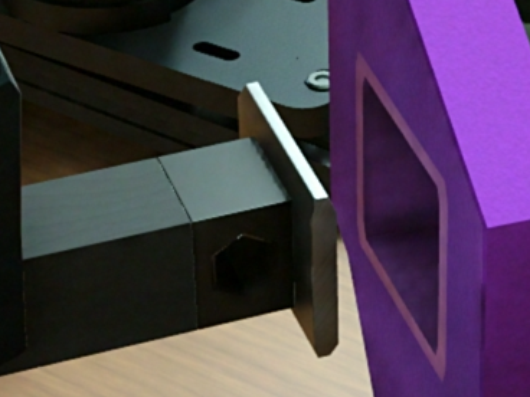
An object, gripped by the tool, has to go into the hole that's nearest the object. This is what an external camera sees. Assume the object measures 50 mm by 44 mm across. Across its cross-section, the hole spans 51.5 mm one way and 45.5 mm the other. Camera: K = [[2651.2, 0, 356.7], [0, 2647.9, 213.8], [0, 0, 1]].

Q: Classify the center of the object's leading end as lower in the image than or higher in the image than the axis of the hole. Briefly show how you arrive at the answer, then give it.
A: Leading end at (300, 216), hole at (399, 214)
Gap along the axis ≈ 22.5 mm
Pushed straight in, it lands at (395, 197)
Its miss has a component of 17.4 px up in the image
Scale that way ≈ 4.42 px/mm
Offset = 17.4 / 4.42 = 3.9 mm
Answer: Higher

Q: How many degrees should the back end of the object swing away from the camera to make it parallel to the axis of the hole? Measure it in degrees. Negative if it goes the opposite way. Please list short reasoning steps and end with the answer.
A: Leading end at (300, 216)
50 mm back along its center line: (84, 264)
If it were straight, that would be at (82, 258)
The difference has a component of 0.5 px toward the camera
At about 0.72 px/mm, that's 0.5 / 0.72 = 0.7 mm
Its back end leans asin(0.7 / 50) = 1° that way, so its leading end points away from the camera
Answer: 1

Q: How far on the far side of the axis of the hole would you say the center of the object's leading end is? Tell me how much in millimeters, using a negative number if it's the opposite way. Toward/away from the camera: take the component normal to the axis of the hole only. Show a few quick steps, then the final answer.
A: Leading end at (300, 216), hole at (399, 214)
Gap along the axis ≈ 22.5 mm
Pushed straight in, it lands at (395, 197)
Its miss has a component of 0.8 px away from the camera
Scale that way ≈ 1.22 px/mm
Offset = 0.8 / 1.22 = 0.7 mm
Answer: 0.7

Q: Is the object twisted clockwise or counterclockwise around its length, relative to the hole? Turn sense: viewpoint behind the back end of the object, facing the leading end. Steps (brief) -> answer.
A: Across its leading end, its midline runs from (298, 136) to (302, 292)
Matched to the hole, that would run from (297, 134) to (303, 294)
So it's rolled about 2° clockwise
Answer: Clockwise

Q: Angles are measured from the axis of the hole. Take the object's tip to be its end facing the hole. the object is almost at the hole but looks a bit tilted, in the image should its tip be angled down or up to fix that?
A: its tip should be angled down.

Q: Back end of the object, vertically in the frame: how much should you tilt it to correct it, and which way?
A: 2°, up
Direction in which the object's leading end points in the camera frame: [0.94, -0.21, 0.27]
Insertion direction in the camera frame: [0.95, -0.19, 0.26]
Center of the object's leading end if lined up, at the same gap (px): (304, 233)
